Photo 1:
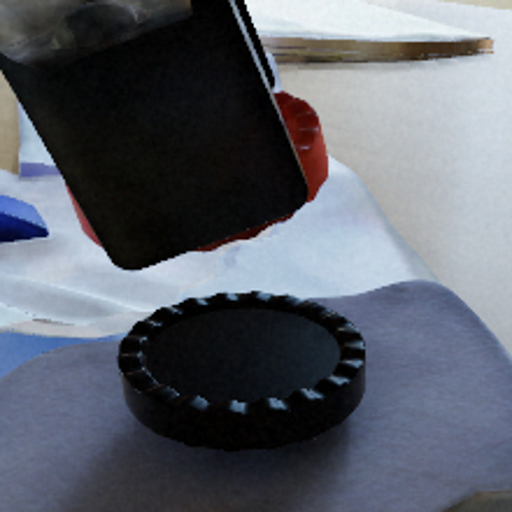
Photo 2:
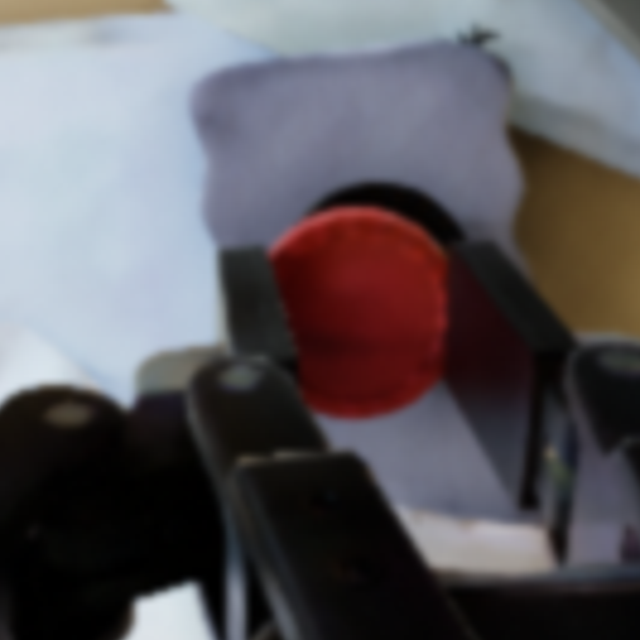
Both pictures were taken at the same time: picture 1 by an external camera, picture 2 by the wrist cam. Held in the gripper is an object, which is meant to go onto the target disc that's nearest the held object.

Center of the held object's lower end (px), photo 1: (206, 187)
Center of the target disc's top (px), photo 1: (243, 342)
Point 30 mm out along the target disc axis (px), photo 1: (239, 112)
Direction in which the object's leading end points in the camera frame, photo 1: [0.14, 0.82, 0.56]
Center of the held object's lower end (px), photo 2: (354, 307)
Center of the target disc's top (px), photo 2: (379, 276)
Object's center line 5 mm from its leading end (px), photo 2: (360, 317)
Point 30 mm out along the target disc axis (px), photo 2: (400, 285)
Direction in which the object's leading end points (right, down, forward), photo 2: [-0.06, -0.24, 0.97]
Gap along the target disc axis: 19.0 mm
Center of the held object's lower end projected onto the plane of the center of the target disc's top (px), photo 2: (345, 299)
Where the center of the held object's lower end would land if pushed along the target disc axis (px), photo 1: (210, 323)

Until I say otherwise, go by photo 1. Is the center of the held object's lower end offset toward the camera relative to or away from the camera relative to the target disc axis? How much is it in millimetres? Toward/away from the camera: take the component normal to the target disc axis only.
Away, 5.5 mm

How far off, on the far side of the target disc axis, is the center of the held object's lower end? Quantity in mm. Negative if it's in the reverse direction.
5.5

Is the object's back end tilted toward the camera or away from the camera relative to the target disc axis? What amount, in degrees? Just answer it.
Toward, 7.3°

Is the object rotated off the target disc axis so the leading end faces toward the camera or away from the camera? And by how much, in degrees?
Away, 7.3°

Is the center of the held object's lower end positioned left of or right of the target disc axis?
Left

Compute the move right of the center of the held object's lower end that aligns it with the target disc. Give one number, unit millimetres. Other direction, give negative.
4.1

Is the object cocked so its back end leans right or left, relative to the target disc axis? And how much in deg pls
Left, 11.8°

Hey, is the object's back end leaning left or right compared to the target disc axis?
Left

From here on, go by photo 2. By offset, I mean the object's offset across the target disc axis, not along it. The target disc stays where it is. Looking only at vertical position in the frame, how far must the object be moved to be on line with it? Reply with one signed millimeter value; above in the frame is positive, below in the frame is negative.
+4.0 mm

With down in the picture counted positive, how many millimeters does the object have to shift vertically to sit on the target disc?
-4.0 mm

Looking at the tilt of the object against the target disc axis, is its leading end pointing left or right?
Left

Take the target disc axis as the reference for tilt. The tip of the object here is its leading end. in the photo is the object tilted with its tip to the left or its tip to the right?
left
